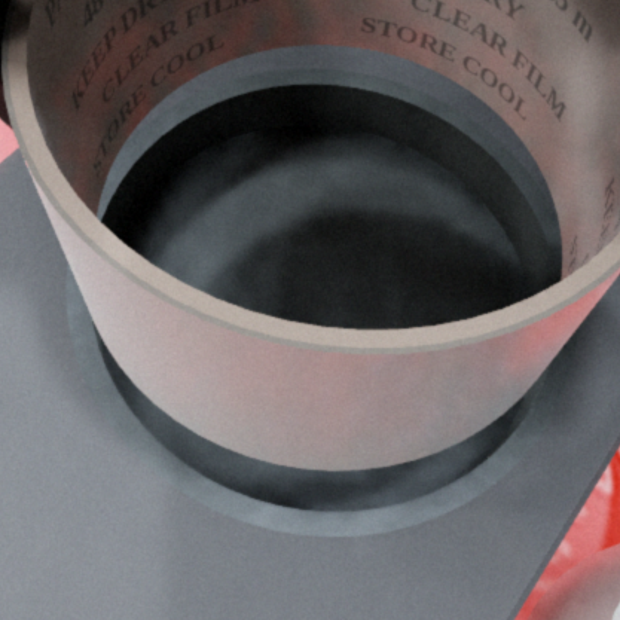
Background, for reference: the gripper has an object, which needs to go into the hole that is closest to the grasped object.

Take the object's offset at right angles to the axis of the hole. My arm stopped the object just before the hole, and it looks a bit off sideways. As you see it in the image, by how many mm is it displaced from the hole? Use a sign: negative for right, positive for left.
+1.7 mm

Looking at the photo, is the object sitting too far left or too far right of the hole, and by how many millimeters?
Too far left, 1.7 mm

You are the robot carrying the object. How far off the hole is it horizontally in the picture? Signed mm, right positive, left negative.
-1.7 mm

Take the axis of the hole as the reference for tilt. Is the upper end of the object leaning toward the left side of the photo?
Yes

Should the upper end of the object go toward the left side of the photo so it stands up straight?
No
